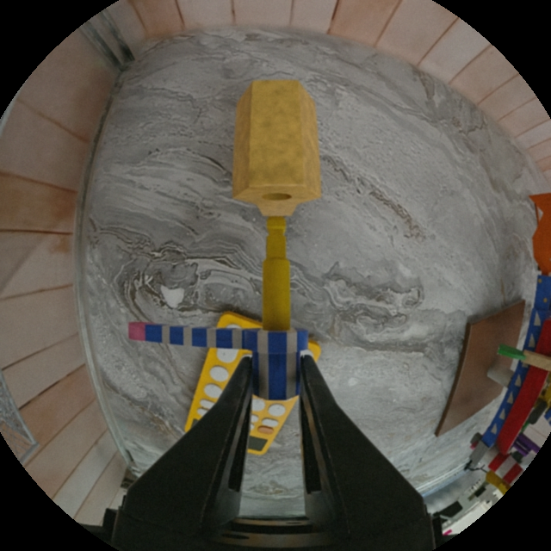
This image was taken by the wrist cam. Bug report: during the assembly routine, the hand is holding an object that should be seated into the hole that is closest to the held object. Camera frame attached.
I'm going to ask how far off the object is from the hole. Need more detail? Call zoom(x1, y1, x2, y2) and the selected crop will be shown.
zoom(200, 160, 370, 330)
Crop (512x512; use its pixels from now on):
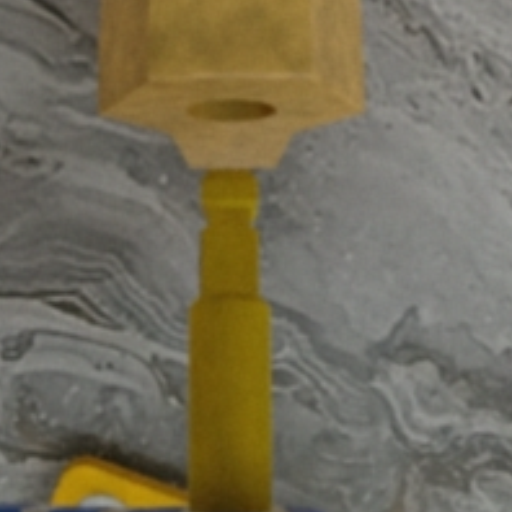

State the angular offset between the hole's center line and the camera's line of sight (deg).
76.0°

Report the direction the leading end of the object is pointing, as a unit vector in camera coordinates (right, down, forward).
[0.00, -0.99, 0.16]

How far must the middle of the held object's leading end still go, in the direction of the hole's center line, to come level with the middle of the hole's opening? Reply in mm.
11 mm

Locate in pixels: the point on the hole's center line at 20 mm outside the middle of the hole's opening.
(232, 233)

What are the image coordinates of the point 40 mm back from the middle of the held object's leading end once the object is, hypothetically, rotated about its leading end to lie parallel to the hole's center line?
(230, 430)

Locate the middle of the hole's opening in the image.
(231, 111)

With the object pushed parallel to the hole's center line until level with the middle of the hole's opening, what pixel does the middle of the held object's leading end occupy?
(228, 106)

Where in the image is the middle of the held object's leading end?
(229, 176)

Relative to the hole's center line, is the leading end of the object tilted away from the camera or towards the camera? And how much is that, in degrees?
Away, 15.8°

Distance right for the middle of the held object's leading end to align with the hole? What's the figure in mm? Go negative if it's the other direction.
0

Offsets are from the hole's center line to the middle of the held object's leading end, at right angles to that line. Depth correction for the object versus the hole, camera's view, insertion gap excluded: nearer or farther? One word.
farther

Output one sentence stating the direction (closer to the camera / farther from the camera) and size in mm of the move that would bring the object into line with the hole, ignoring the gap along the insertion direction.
Move it 3 mm farther from the camera.

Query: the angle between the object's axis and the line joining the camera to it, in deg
65.8°

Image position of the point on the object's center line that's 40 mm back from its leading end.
(230, 438)

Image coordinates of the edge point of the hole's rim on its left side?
(185, 111)

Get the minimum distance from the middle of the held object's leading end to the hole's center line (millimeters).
3 mm
